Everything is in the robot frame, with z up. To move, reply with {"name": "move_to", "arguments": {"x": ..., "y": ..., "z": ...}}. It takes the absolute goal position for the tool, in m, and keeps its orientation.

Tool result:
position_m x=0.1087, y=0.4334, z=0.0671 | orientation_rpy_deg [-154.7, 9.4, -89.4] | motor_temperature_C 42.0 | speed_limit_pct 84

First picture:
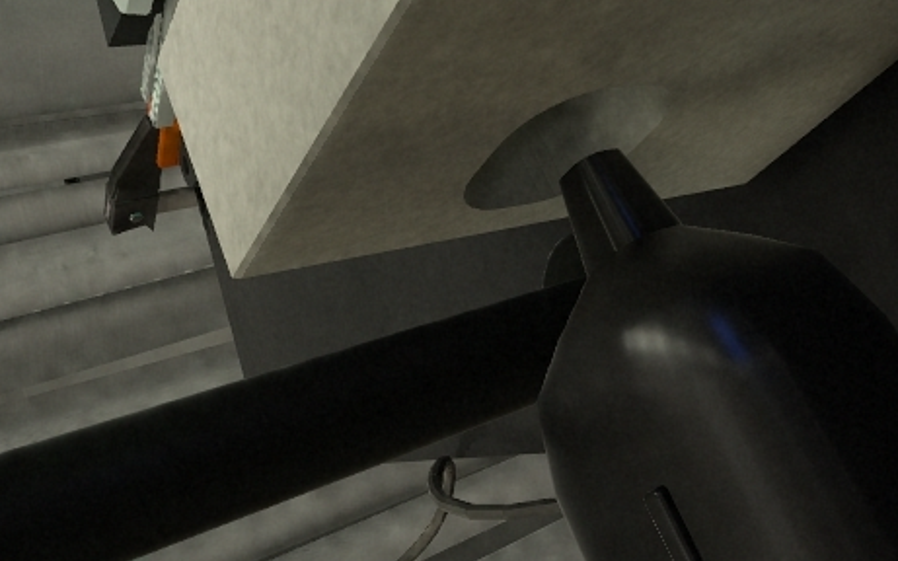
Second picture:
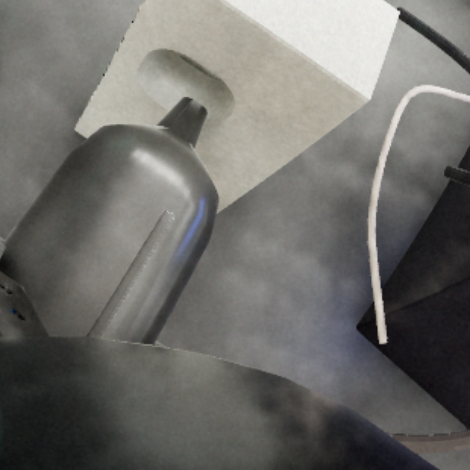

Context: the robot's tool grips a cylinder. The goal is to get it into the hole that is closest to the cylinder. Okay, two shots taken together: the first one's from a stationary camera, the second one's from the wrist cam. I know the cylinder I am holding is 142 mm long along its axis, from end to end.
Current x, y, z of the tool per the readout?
x=0.1087, y=0.4334, z=0.0671
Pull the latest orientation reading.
[-154.7, 9.4, -89.4]
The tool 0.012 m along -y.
{"name": "move_to", "arguments": {"x": 0.1087, "y": 0.4214, "z": 0.0671}}
